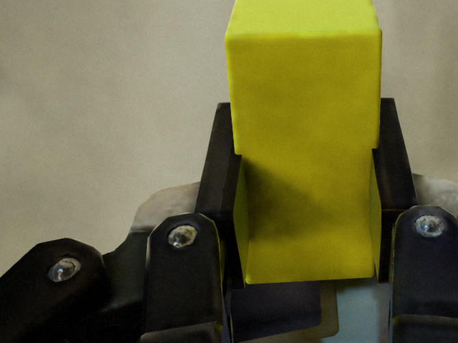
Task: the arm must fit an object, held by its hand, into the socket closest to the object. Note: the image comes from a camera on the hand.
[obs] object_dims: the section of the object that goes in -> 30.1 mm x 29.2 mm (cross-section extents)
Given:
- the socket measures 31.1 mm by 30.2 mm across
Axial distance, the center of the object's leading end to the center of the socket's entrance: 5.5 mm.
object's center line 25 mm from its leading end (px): [306, 154]
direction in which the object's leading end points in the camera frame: [0.01, 0.90, 0.43]
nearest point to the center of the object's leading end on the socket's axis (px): [251, 272]
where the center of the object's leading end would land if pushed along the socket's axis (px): [314, 257]
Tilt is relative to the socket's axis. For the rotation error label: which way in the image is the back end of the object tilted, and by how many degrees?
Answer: Right, 10°
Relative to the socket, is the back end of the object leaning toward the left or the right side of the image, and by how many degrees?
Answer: Toward the right side, 10 degrees
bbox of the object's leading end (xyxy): [245, 202, 376, 286]
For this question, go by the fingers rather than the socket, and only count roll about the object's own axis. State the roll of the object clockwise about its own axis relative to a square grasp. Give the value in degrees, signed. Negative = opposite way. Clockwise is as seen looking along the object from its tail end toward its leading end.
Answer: -1
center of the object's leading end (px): [309, 240]
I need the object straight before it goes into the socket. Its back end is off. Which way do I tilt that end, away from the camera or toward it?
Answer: Away from the camera.
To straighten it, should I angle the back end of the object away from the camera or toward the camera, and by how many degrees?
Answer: Away from the camera, 4 degrees
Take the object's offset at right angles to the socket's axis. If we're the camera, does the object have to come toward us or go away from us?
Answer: toward us
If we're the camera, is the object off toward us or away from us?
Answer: away from us
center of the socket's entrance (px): [257, 290]
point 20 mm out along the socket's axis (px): [235, 223]
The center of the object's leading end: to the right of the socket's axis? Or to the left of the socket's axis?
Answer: right
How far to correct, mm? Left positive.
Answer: 16 mm
